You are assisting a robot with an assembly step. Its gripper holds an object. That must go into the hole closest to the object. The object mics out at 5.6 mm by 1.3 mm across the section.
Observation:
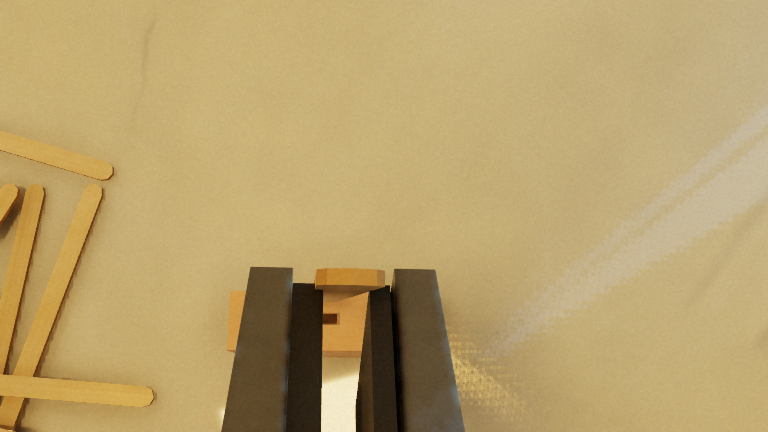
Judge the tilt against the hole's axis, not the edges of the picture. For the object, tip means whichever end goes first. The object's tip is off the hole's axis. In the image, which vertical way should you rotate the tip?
Down
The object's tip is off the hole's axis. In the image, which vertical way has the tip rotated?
Up
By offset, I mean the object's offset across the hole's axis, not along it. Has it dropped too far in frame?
No
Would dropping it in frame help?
Yes
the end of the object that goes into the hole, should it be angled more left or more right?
right
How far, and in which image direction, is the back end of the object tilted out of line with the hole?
7.8° to the right
